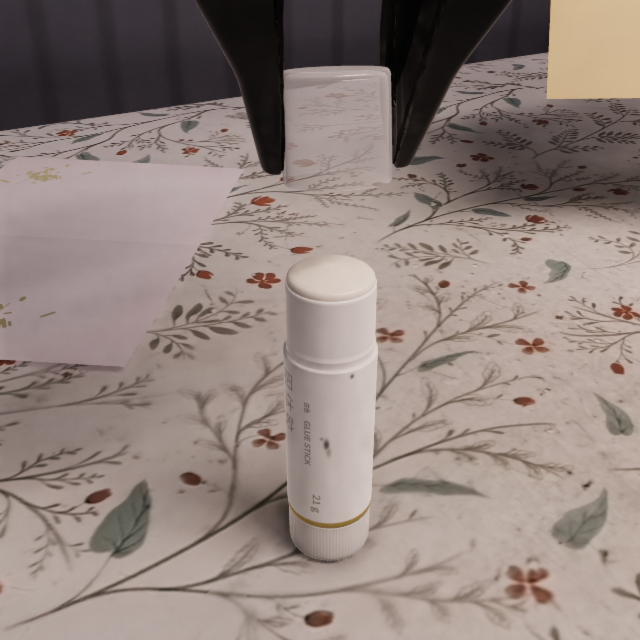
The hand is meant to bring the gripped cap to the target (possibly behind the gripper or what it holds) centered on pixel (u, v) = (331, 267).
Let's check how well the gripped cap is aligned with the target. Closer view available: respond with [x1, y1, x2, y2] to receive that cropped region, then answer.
[170, 50, 500, 380]
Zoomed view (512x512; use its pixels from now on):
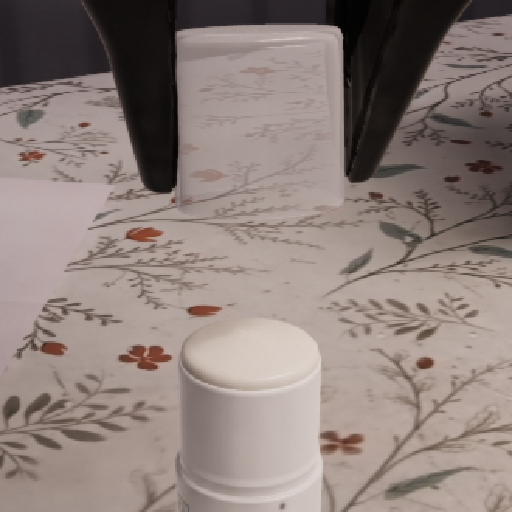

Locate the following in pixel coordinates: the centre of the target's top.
(249, 337)

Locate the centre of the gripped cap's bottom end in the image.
(260, 203)

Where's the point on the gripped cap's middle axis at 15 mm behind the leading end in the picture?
(257, 102)

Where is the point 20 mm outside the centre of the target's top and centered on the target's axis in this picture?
(250, 220)

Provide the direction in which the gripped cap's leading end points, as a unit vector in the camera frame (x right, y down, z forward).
[0.03, 0.93, 0.36]

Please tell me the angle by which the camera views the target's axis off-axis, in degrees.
63°

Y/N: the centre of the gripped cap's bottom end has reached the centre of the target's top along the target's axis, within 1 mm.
No

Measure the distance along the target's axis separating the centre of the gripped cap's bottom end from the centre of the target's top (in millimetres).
23 mm

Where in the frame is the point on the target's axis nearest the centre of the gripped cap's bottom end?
(250, 205)

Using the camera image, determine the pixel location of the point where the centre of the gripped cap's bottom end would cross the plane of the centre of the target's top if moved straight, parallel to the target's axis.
(258, 334)

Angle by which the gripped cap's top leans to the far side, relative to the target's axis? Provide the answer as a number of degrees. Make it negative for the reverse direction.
10

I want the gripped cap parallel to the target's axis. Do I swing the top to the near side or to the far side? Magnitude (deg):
Near side, 10°

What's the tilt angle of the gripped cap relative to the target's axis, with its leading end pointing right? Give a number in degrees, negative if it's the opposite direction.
2

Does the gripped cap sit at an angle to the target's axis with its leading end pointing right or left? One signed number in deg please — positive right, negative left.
2

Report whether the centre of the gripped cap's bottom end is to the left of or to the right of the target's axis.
Right

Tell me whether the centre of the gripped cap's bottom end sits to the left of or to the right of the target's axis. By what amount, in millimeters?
Right, 1 mm

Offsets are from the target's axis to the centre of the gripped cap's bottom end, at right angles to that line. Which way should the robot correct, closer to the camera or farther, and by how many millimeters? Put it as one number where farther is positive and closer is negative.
-1 mm

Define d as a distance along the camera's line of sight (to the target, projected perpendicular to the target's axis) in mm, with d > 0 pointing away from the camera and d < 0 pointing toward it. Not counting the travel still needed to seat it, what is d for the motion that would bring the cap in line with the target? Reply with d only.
-1
